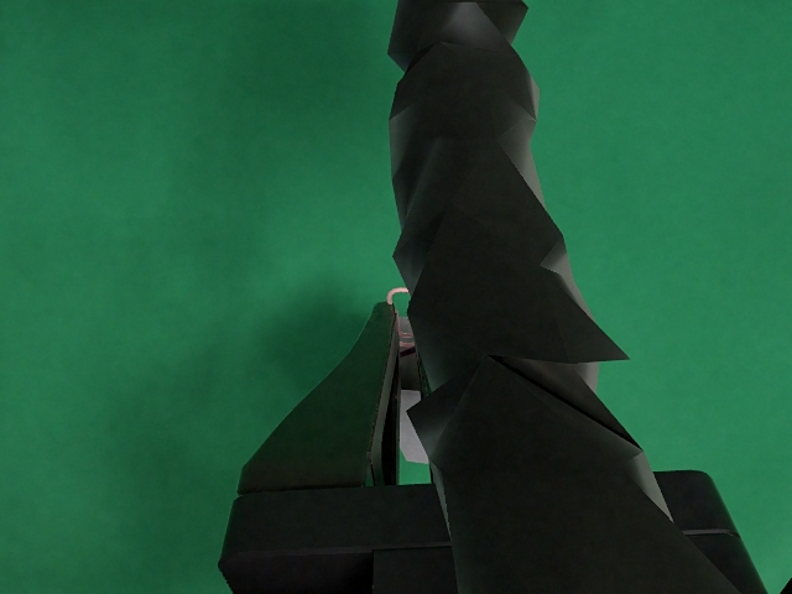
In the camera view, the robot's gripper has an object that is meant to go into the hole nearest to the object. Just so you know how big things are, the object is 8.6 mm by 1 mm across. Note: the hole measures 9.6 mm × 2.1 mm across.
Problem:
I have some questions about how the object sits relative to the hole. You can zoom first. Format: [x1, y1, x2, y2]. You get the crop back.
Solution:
[340, 270, 480, 410]
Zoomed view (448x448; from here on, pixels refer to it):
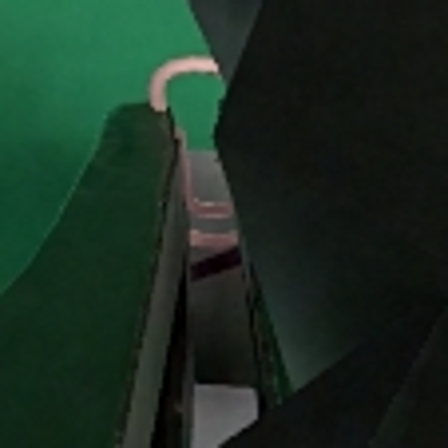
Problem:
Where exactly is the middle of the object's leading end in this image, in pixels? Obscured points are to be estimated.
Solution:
[219, 244]
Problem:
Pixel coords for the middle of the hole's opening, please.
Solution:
[224, 261]
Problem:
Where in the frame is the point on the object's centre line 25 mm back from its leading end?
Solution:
[202, 83]
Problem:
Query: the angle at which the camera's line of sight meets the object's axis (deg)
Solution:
30.7°
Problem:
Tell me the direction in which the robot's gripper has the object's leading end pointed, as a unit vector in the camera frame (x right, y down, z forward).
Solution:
[0.07, 0.58, 0.81]
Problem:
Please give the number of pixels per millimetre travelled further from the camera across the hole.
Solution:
8.0
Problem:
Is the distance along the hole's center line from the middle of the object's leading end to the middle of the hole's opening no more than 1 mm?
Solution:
Yes
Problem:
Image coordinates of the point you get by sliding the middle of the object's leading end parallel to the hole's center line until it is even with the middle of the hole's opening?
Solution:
[221, 249]
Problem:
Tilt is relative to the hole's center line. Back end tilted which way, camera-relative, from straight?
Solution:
Toward the camera.
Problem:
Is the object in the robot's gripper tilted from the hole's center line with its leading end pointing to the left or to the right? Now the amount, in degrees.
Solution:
Left, 8.2°
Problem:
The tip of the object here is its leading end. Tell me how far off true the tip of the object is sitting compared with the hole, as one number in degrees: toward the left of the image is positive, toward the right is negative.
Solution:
8.2°
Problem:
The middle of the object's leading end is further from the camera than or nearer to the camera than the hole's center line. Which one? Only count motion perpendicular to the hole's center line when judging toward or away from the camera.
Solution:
Further
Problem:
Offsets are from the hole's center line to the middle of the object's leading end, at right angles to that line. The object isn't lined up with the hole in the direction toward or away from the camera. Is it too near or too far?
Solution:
Too far
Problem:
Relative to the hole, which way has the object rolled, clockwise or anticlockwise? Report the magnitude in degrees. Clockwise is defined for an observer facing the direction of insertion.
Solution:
Clockwise, 13.6°
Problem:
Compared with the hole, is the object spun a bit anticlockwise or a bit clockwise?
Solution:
clockwise
